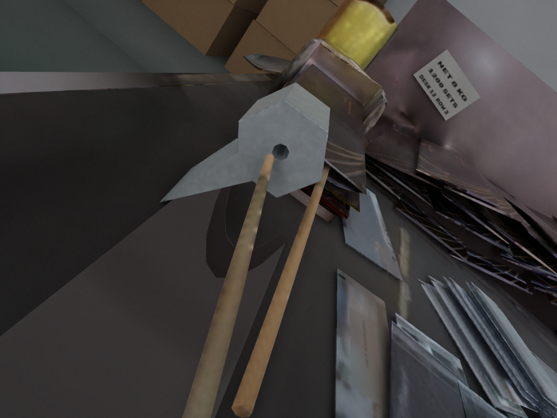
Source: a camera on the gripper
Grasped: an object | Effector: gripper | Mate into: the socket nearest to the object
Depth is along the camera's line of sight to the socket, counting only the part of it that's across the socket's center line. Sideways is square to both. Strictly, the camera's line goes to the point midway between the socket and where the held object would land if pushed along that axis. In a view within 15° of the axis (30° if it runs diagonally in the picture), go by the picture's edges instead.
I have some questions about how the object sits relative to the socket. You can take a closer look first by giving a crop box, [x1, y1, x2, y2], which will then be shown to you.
[230, 120, 330, 220]
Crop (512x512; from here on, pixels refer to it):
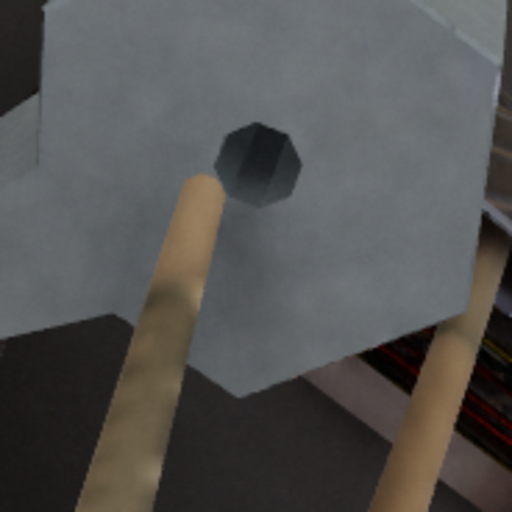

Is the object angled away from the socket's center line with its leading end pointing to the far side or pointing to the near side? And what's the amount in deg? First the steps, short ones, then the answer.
Leading end at [204, 186]
30 mm back along its center line: [127, 461]
If it were straight, that would be at [124, 358]
The difference has a component of 99.1 px to the far side
At about 15.78 px/mm, that's 99.1 / 15.78 = 6.3 mm
Its rear end leans asin(6.3 / 30) = 12° that way, so its leading end points to the near side
=> Near side, 12°
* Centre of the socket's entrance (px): [258, 165]
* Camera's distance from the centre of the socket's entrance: 14.8 cm
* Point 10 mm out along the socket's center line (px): [239, 211]
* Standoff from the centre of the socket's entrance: 6.9 mm
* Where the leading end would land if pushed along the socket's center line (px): [219, 156]
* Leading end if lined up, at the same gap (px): [245, 196]
